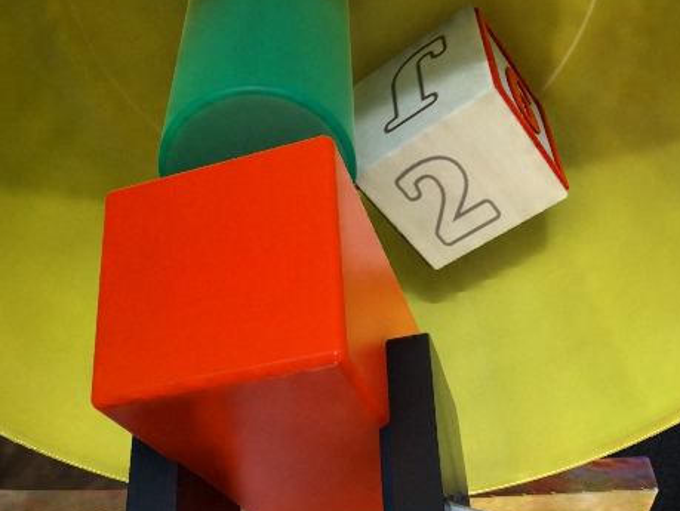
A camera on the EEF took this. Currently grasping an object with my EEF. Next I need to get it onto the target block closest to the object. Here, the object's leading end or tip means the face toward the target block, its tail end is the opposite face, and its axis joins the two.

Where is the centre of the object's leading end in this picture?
[295, 281]
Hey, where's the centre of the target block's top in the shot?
[257, 179]
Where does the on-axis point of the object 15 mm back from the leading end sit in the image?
[300, 373]
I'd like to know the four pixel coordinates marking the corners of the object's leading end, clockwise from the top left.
[102, 184], [330, 125], [430, 349], [273, 378]
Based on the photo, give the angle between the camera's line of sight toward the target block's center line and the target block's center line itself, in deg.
37.1
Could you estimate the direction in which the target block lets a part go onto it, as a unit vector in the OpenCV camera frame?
[-0.02, -0.77, 0.64]
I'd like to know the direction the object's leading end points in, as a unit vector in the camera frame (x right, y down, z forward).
[-0.06, -0.91, 0.42]
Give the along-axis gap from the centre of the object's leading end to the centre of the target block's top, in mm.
8.5
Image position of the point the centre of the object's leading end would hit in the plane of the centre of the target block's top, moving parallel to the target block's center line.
[295, 243]
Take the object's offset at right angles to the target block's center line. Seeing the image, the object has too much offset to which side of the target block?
The right
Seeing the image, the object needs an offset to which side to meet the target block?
The left
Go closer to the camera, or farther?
Closer.
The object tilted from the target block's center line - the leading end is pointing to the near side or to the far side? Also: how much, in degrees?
14.7° to the near side
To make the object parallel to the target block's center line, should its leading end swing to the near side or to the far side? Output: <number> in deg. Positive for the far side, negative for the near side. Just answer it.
14.7
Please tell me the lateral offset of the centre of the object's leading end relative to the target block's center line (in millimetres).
13.0
